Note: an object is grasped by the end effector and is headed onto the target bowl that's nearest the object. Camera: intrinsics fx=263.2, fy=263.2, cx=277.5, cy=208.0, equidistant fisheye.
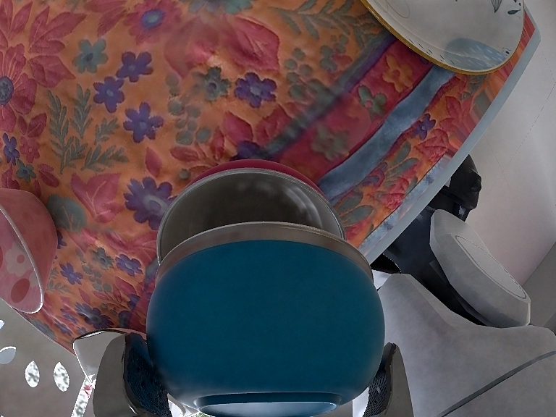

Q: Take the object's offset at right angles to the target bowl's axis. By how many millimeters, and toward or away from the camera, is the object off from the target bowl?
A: 9.0 mm away from the camera.
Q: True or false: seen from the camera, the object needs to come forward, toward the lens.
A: True
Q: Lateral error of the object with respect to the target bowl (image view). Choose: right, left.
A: Right
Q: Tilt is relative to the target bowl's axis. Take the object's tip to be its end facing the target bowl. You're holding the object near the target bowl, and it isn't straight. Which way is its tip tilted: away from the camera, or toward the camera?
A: toward
